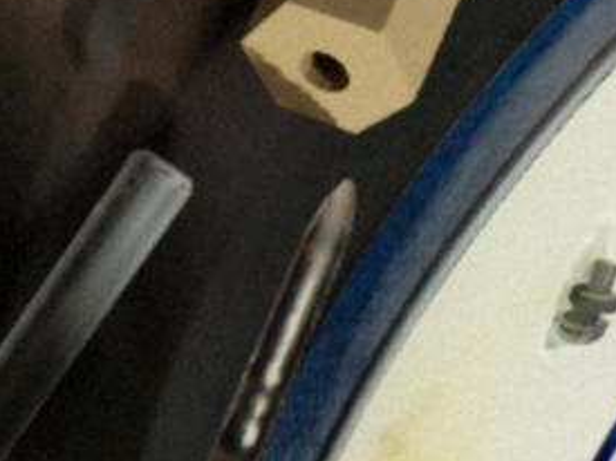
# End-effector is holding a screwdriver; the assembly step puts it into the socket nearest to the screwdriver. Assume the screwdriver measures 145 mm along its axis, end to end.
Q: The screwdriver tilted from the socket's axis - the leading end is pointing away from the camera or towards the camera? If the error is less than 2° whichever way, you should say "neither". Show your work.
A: If it were straight, the screwdriver would be seen about 58° from end-on
It's seen about 58° from end-on
Its rear end leans 58 - 58 = 0°
Answer: neither
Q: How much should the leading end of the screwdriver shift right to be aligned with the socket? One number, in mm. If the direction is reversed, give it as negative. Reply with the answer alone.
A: -6.6
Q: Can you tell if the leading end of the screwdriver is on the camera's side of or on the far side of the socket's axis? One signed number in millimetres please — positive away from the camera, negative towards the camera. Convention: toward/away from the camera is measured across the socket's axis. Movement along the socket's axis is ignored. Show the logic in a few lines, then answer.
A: Leading end at (349, 183), socket at (323, 72)
Gap along the axis ≈ 3.9 mm
Pushed straight in, it lands at (363, 152)
Its miss has a component of 55.9 px away from the camera
Scale that way ≈ 6.36 px/mm
Offset = 55.9 / 6.36 = 8.8 mm
Answer: 8.8
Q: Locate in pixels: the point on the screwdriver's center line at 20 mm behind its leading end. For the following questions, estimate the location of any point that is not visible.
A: (271, 362)
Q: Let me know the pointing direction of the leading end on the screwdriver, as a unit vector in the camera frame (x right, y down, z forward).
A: [0.40, -0.84, 0.37]
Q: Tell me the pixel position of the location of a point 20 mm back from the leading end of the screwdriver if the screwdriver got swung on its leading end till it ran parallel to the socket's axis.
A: (268, 360)
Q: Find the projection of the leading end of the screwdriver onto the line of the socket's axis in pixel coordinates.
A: (307, 104)
